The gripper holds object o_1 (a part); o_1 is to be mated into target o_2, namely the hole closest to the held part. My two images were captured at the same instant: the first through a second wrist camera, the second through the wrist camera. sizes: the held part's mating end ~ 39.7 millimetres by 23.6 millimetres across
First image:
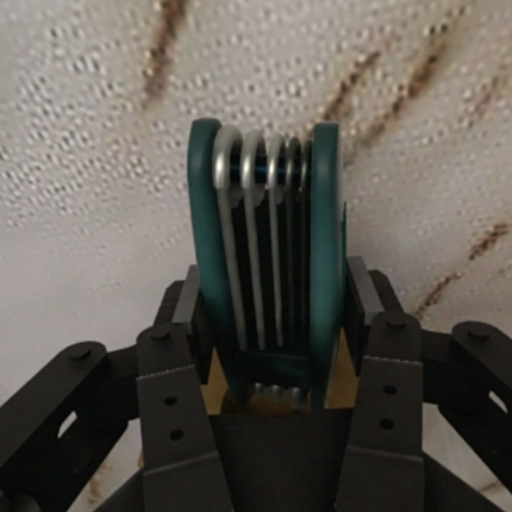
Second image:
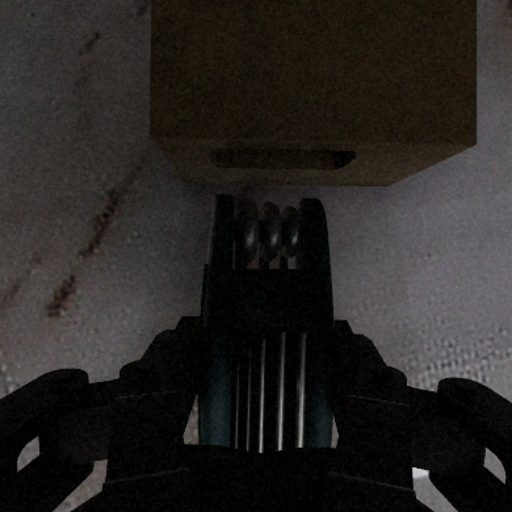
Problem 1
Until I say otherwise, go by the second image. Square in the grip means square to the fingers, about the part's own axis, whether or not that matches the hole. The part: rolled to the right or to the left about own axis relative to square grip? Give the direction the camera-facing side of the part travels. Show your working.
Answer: Across its leading end, its midline runs from [214, 194] to [318, 199]
Square in the fingers, that would run from [214, 195] to [320, 197]
So it's rolled about 12° to the right
Answer: right
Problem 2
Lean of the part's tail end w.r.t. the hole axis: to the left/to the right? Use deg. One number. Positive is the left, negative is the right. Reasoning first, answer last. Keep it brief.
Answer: Leading end at [267, 196]
50 mm back along its center line: [264, 350]
If it were straight, that would be at [266, 350]
The difference has a component of 1.5 px to the left
At about 3.09 px/mm, that's 1.5 / 3.09 = 0.5 mm
Its tail end leans asin(0.5 / 50) = 1° that way, so its leading end points to the right
Answer: 1
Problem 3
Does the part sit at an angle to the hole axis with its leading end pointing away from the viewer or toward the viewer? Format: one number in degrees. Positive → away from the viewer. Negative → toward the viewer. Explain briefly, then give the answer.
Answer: If it were straight, the part would be seen about 82° from end-on
It's seen about 82° from end-on
Its tail end leans 82 - 82 = 0°
Answer: 0
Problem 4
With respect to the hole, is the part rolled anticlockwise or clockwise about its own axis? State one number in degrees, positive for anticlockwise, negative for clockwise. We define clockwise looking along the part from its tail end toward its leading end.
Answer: -8
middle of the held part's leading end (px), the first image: [282, 396]
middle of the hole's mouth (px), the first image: [273, 414]
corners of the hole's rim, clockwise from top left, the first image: [223, 385], [326, 385], [329, 446], [215, 445]
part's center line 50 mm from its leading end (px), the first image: [276, 309]
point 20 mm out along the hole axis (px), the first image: [270, 386]
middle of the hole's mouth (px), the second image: [281, 160]
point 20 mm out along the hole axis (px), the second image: [280, 221]
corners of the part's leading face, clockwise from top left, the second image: [216, 191], [323, 196], [312, 201], [213, 196]
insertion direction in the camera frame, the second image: [0.01, -1.00, 0.02]
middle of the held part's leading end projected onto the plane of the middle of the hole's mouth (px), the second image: [267, 160]
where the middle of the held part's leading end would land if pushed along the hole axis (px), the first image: [283, 412]
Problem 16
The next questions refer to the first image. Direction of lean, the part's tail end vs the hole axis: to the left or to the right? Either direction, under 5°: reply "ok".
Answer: ok
